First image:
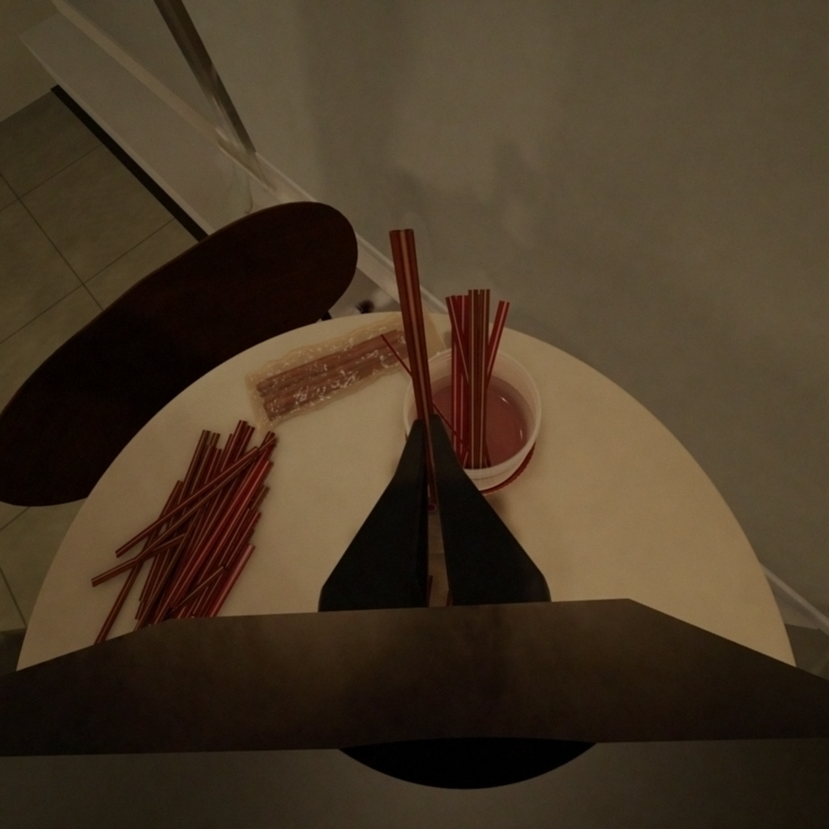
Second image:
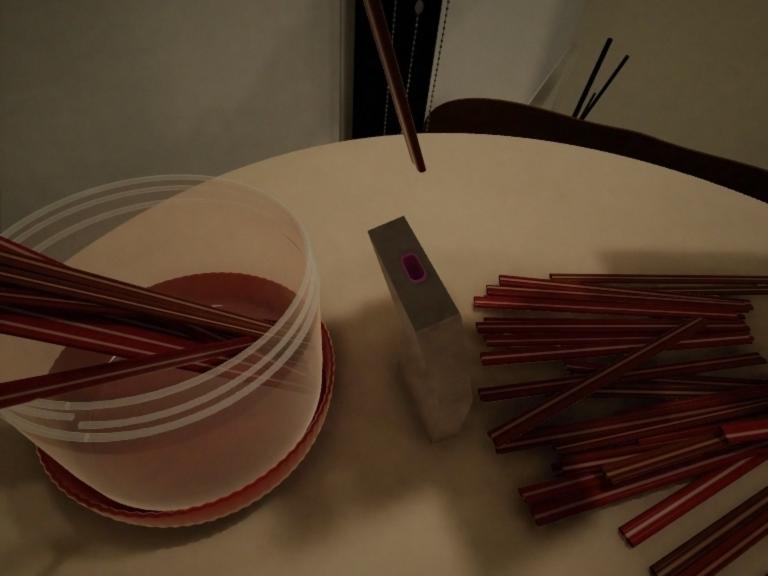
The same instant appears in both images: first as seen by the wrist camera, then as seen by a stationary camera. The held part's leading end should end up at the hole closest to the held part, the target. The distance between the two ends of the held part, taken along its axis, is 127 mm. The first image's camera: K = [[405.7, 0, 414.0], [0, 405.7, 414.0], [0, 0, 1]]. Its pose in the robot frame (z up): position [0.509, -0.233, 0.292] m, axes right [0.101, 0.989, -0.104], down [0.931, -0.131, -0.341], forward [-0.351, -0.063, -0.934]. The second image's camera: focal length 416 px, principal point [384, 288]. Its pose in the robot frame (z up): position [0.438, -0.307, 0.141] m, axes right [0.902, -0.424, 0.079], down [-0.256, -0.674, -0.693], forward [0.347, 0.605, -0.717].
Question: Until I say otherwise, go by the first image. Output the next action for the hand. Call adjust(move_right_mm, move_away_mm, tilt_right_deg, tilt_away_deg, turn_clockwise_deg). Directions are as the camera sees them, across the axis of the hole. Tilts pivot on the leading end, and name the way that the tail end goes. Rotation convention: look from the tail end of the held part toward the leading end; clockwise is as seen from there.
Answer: adjust(-5.5, 9.4, -2, -4, 0)
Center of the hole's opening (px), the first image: [427, 507]
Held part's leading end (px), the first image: [437, 502]
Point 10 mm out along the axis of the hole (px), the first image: [425, 498]
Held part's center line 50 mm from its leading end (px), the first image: [428, 433]
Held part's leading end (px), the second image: [418, 164]
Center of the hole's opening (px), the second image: [413, 267]
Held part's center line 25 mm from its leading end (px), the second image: [383, 43]
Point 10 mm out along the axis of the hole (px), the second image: [405, 239]
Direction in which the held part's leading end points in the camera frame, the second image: [0.29, 0.55, 0.78]
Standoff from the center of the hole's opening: 22 mm
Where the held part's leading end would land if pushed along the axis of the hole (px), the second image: [431, 234]
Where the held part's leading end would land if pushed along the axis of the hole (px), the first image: [441, 521]
